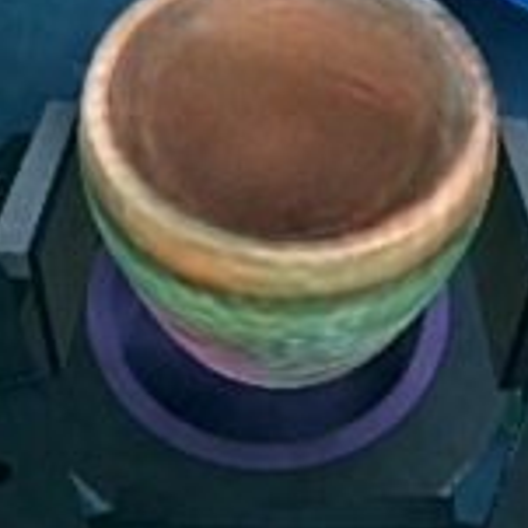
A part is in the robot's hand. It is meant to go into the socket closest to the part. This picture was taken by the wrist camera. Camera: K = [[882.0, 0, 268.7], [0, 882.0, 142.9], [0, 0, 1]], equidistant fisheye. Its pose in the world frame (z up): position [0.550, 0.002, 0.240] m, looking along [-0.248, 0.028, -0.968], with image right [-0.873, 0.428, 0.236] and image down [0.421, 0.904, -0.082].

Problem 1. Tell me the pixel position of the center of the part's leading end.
[282, 276]
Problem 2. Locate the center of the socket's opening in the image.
[268, 292]
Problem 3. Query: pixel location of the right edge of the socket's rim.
[425, 299]
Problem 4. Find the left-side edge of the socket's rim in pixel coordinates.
[111, 282]
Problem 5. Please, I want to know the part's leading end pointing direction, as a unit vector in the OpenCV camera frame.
[-0.01, 0.62, 0.78]
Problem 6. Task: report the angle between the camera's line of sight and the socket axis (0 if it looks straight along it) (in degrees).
27 degrees
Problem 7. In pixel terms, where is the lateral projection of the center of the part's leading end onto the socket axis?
[268, 274]
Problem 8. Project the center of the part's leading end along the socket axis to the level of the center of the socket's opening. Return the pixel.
[280, 294]
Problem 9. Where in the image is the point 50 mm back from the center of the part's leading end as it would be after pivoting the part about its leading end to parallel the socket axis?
[293, 103]
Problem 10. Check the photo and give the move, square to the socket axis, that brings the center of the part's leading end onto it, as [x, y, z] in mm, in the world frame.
[1.9, -1.3, -0.7]
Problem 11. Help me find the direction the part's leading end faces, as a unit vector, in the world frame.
[0.07, 0.58, -0.81]
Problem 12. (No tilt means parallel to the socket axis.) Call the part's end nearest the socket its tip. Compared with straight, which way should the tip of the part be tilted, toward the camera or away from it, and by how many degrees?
Away from the camera, 2°
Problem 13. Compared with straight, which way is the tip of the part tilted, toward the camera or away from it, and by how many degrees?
Toward the camera, 2°
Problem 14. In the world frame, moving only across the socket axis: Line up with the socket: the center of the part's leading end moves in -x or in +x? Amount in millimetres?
+x, 2 mm
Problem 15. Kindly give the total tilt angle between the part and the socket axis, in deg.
2 degrees
